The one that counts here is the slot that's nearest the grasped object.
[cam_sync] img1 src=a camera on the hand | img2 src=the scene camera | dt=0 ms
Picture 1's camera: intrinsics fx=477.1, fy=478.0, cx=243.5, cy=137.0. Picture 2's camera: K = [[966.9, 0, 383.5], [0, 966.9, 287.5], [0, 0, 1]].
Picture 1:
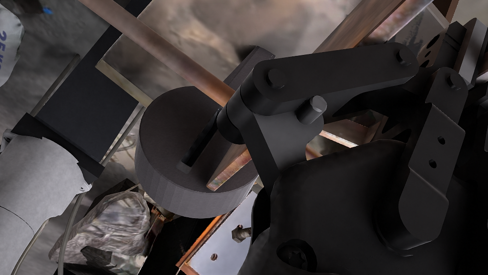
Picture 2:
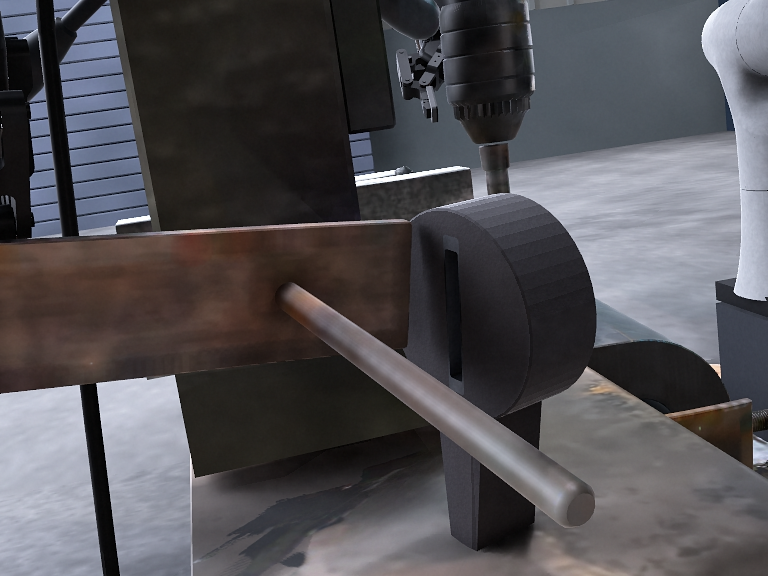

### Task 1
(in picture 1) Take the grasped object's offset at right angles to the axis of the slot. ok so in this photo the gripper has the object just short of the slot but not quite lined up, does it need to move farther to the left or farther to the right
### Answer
farther to the left

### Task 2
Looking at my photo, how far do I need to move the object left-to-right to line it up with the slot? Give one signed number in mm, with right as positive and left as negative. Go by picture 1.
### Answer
-18 mm

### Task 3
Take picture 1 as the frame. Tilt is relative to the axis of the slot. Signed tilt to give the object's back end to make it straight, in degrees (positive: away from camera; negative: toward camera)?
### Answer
+8°

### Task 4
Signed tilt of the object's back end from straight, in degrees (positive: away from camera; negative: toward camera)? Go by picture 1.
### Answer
-8°

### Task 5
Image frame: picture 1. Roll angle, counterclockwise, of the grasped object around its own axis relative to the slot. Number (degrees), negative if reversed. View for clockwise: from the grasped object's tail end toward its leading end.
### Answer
0

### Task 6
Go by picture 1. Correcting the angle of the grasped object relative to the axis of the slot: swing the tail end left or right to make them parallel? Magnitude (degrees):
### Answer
9° left

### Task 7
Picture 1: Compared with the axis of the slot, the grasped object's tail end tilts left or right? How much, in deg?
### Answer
9° right

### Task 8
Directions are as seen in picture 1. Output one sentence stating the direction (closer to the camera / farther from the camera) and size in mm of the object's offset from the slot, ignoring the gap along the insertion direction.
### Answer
The object is 13 mm closer to the camera.

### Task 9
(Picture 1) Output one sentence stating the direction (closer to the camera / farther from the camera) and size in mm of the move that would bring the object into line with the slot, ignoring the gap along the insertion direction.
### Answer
Move it 13 mm farther from the camera.
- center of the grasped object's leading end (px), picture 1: (229,157)
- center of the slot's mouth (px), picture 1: (205,135)
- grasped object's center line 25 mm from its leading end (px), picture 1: (244,142)
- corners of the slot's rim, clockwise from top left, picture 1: (219,107), (229,112), (190,167), (180,161)
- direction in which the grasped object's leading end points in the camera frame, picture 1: [-0.37, 0.39, 0.84]
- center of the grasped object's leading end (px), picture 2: (407,284)
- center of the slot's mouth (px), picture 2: (453,316)
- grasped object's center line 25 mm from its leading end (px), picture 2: (348,289)
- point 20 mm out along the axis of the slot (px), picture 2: (412,329)
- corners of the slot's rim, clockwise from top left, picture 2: (444,248), (457,252), (462,382), (450,376)
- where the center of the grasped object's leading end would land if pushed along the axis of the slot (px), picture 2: (419,280)
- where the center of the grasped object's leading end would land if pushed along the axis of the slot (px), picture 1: (226,162)
